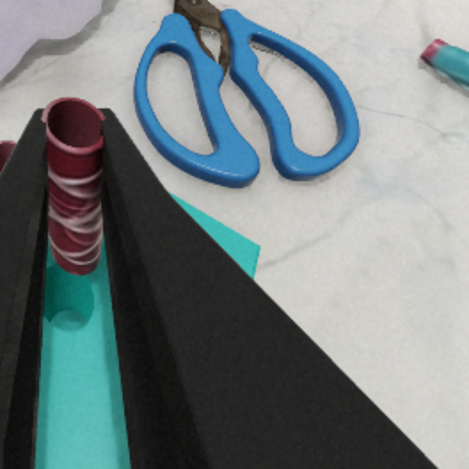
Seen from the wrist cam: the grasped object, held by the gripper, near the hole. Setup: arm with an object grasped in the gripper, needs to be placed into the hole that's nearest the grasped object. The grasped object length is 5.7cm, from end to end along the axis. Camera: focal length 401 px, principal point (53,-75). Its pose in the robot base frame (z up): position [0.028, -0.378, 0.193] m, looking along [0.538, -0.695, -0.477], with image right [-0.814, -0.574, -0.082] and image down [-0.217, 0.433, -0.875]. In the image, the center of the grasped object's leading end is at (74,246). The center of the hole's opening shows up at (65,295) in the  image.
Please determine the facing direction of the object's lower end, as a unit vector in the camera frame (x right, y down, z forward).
[0.03, 0.88, 0.48]
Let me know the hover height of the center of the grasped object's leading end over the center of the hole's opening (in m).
0.0109 m
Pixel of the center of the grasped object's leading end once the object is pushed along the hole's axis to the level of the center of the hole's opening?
(76,264)
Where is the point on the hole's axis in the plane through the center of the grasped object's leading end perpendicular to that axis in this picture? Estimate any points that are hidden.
(62,278)
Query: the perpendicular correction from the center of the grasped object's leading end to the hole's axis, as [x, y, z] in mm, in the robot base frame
[-1.2, 8.1, 0.0]
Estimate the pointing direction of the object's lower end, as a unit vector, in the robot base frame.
[0.05, 0.03, -1.00]
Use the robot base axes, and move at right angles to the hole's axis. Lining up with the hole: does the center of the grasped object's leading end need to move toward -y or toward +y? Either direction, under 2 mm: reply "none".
+y
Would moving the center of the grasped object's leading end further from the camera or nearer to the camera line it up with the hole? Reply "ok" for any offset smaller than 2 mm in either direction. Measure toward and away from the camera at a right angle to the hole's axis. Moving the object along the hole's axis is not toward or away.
nearer
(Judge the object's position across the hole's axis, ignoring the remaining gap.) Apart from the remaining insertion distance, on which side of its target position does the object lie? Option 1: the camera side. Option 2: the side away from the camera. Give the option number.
2
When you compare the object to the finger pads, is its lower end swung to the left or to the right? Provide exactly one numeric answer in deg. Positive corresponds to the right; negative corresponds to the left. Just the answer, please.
0
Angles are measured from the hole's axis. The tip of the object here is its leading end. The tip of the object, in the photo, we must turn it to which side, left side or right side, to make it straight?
right
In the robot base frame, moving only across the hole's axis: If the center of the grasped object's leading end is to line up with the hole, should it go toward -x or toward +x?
-x
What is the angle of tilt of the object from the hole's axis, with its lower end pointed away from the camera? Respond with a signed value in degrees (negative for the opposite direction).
+1
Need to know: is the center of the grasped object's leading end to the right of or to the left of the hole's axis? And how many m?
right, 0.0046 m
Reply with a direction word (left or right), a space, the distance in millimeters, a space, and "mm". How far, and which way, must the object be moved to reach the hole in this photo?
left 4.6 mm
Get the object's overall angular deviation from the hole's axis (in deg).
3°
